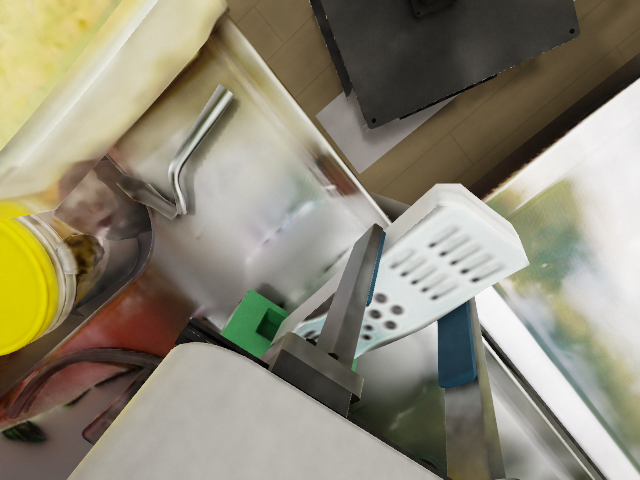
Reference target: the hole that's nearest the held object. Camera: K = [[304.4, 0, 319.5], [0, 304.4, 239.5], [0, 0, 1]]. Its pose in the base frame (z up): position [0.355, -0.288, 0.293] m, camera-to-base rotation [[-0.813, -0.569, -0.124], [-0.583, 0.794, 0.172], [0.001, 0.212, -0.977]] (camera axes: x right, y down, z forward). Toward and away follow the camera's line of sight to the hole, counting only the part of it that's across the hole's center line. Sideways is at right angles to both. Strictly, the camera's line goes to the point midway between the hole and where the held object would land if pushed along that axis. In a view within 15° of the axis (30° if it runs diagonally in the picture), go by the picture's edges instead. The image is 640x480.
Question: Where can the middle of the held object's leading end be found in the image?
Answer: (303, 351)
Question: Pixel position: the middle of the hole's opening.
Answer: (289, 335)
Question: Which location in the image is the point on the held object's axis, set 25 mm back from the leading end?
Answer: (319, 339)
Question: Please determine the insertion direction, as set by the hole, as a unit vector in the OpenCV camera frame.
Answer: [-0.51, 0.59, 0.62]
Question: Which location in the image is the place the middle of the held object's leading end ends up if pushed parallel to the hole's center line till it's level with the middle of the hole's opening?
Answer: (299, 353)
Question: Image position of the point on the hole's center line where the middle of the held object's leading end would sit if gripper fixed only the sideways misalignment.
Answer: (292, 333)
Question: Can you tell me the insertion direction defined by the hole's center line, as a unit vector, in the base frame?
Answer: [0.00, 0.87, -0.48]
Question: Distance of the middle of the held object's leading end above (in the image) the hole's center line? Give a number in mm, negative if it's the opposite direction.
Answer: -17.0
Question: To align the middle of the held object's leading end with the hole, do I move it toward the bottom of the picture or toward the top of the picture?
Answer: up
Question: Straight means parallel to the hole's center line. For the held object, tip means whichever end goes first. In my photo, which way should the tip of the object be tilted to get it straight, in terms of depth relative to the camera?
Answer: Away from the camera
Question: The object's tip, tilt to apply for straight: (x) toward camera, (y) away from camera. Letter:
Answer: y
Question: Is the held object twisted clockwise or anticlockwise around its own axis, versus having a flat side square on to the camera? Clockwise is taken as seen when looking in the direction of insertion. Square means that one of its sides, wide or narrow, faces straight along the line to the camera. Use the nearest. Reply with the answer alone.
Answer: anticlockwise
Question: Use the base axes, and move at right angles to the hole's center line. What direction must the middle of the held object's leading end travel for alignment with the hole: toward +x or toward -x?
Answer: +x
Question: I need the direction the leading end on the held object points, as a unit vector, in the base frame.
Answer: [0.03, 0.88, -0.47]
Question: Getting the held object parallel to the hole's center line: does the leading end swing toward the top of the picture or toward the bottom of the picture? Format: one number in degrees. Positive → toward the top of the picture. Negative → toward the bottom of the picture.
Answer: -1
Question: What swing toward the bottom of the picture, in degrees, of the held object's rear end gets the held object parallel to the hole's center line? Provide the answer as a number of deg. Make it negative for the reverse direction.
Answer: -1
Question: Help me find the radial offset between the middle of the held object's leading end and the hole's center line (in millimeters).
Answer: 17.2
